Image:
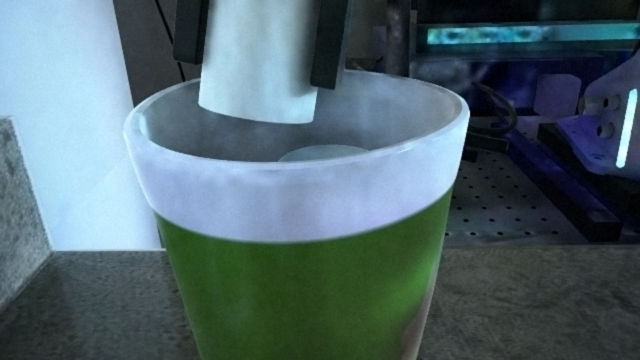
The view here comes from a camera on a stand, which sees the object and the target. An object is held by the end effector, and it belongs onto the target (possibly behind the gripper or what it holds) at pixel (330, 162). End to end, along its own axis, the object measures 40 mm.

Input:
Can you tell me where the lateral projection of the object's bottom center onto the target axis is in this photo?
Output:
(329, 111)

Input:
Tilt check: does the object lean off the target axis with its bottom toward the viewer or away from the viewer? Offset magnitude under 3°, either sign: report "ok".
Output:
toward

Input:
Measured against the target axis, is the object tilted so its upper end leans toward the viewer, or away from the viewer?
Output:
away

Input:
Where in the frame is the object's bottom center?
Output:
(256, 111)

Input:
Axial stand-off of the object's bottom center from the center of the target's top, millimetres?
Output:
16.6 mm

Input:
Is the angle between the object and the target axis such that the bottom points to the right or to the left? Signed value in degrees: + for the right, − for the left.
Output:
-11

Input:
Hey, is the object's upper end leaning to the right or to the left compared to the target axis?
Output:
right

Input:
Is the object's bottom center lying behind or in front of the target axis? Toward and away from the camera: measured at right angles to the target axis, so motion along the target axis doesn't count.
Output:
behind

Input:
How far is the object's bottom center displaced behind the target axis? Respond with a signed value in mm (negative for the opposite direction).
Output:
3.4

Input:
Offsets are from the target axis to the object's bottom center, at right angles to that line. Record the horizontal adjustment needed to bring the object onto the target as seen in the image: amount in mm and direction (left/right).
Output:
21.9 mm right

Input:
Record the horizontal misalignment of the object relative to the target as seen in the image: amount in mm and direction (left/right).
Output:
21.9 mm left

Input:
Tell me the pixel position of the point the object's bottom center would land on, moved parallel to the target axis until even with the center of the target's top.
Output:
(260, 161)

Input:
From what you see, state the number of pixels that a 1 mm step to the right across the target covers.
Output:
3.2

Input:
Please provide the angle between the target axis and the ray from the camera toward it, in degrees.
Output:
67°

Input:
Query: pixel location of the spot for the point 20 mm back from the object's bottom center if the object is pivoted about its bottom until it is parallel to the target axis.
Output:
(251, 44)

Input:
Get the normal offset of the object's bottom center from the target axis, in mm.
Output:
22.2 mm
